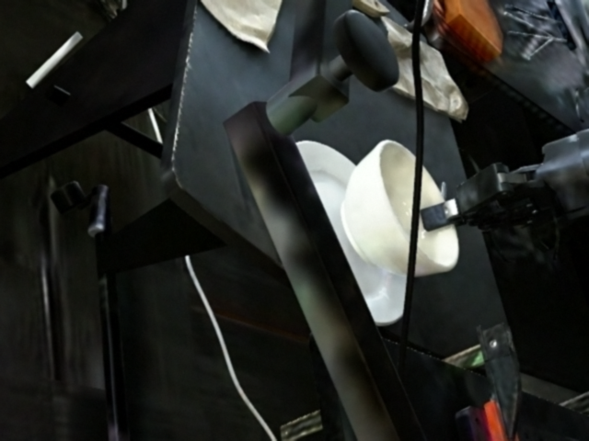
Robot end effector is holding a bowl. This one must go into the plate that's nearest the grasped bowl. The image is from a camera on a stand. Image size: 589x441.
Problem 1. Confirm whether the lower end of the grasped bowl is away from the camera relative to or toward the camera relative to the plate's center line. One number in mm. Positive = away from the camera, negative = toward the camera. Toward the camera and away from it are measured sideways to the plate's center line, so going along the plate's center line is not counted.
2.2

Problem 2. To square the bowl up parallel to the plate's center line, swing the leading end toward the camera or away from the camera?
away

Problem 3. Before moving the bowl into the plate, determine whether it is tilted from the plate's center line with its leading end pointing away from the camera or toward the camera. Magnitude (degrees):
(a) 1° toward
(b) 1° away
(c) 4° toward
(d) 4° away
c
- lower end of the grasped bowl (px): (363, 233)
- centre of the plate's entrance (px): (349, 230)
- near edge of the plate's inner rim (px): (305, 254)
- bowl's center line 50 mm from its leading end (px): (407, 210)
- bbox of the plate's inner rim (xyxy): [283, 145, 409, 318]
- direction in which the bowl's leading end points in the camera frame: [-0.78, 0.43, 0.45]
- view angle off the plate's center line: 61°
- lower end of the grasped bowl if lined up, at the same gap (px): (357, 225)
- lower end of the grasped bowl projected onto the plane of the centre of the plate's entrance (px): (355, 238)
